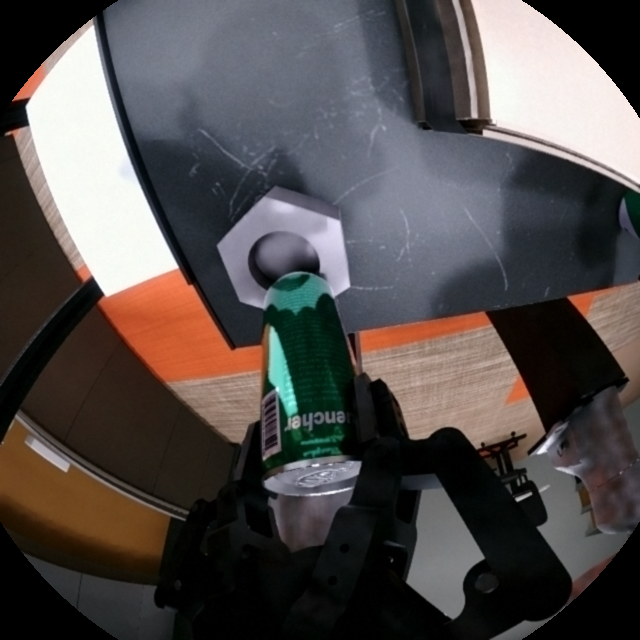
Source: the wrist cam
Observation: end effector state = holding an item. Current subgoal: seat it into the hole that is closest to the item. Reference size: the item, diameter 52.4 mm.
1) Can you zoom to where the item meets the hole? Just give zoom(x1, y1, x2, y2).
zoom(60, 170, 430, 540)
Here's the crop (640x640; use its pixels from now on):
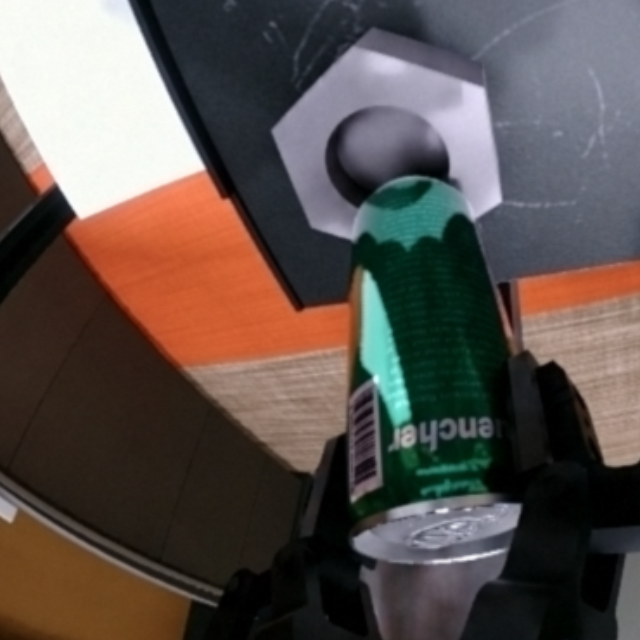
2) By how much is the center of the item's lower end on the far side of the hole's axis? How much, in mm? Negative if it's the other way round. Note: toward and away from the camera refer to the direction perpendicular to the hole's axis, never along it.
19.2
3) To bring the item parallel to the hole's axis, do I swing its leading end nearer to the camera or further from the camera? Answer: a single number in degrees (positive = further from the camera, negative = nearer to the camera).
-3
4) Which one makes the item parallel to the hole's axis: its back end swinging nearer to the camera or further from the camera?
further
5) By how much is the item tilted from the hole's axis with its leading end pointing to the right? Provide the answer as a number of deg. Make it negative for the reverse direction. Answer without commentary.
-10
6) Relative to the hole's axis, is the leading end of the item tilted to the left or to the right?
left
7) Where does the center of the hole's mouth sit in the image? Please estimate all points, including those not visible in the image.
x=386, y=164
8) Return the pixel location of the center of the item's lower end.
x=414, y=222
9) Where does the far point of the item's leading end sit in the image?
x=403, y=263
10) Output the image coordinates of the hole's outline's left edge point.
x=325, y=150
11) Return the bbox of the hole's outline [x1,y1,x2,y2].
[325, 105, 449, 216]
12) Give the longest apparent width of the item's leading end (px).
107 px
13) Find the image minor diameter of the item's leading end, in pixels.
88 px
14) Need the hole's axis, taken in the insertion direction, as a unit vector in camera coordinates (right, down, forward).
[0.05, -0.64, 0.76]
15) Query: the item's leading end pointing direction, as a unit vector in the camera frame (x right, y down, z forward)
[-0.13, -0.64, 0.76]
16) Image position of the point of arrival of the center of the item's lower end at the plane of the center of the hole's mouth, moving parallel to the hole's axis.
x=416, y=210
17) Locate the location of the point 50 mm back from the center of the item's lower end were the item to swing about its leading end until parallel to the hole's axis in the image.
x=399, y=305
